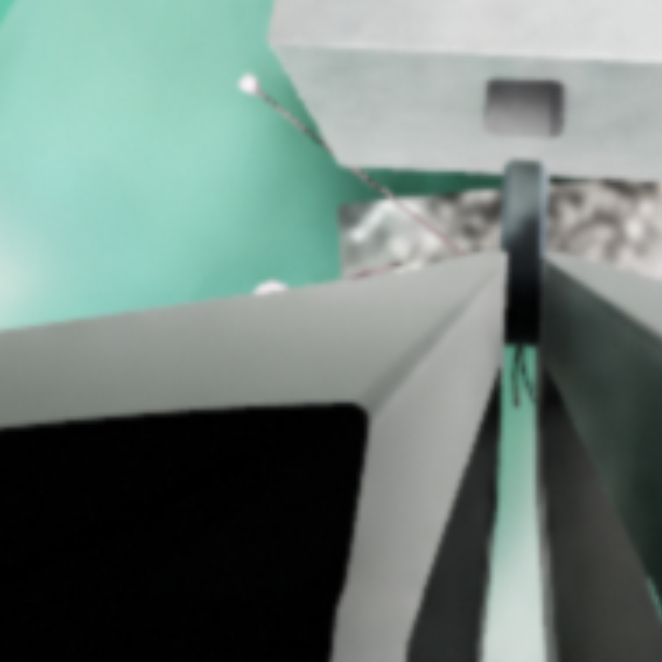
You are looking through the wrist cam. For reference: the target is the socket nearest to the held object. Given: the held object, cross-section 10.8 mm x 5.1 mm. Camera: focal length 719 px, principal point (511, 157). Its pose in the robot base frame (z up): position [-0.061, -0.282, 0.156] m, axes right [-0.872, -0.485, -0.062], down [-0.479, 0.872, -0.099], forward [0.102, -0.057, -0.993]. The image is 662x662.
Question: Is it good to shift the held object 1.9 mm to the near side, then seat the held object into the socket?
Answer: No. That move goes the wrong way. Swing the held object's rear end 17° to the near side, pivoting on its leading end. Shift the held object 1.9 mm to the far side. Then push it straight in.
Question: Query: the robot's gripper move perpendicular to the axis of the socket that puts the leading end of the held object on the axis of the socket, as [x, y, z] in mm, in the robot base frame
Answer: [0.3, 0.8, -1.8]
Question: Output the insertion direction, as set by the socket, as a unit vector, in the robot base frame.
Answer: [0.44, -0.85, -0.30]
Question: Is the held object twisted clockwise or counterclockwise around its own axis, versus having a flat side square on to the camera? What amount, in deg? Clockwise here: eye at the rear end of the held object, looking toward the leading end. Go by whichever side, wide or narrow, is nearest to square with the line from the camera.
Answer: 1° clockwise
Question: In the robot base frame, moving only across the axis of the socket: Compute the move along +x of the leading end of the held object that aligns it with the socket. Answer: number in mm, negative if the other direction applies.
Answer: 0.3
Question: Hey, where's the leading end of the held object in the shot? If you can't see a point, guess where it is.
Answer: (525, 159)
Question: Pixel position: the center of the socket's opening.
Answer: (524, 111)
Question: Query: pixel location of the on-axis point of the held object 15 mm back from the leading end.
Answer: (521, 287)
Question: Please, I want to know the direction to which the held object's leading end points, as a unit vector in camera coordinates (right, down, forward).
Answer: [0.03, -0.99, 0.10]
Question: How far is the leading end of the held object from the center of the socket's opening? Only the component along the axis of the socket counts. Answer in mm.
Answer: 7.3 mm
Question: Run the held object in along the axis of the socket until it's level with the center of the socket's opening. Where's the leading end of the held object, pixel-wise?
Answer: (528, 104)
